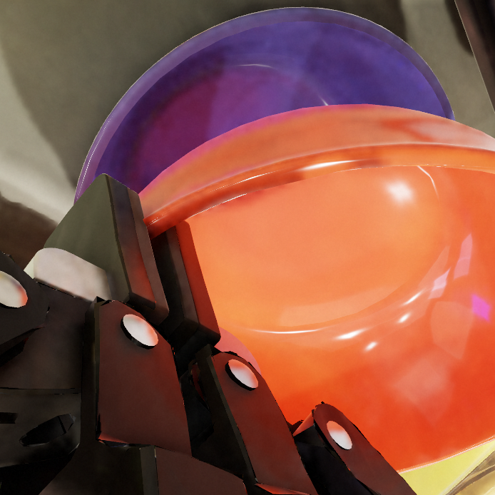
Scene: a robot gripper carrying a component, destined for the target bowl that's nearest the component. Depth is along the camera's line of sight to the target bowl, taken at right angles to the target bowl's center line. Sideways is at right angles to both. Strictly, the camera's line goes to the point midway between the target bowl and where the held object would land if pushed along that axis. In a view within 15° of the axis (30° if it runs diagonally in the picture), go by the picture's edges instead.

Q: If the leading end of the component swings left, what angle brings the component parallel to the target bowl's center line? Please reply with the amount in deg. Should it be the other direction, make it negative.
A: 21
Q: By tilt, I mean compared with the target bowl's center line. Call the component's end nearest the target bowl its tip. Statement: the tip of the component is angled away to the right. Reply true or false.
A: true
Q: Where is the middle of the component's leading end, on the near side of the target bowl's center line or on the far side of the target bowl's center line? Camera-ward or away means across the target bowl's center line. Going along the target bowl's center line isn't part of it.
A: Near side
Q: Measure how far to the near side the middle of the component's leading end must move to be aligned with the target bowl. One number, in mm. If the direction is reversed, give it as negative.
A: -7.6
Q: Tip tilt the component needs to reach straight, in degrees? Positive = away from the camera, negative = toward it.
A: +5°
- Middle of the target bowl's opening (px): (285, 232)
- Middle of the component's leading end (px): (308, 244)
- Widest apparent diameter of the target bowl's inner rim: 400 px
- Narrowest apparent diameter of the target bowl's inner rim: 328 px
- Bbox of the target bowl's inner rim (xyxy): [84, 21, 454, 384]
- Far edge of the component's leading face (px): (373, 313)
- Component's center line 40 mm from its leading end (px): (333, 355)
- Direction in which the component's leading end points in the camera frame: [-0.10, -0.75, 0.66]
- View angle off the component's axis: 47 degrees
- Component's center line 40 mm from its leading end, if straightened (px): (374, 318)
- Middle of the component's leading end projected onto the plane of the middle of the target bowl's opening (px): (279, 212)
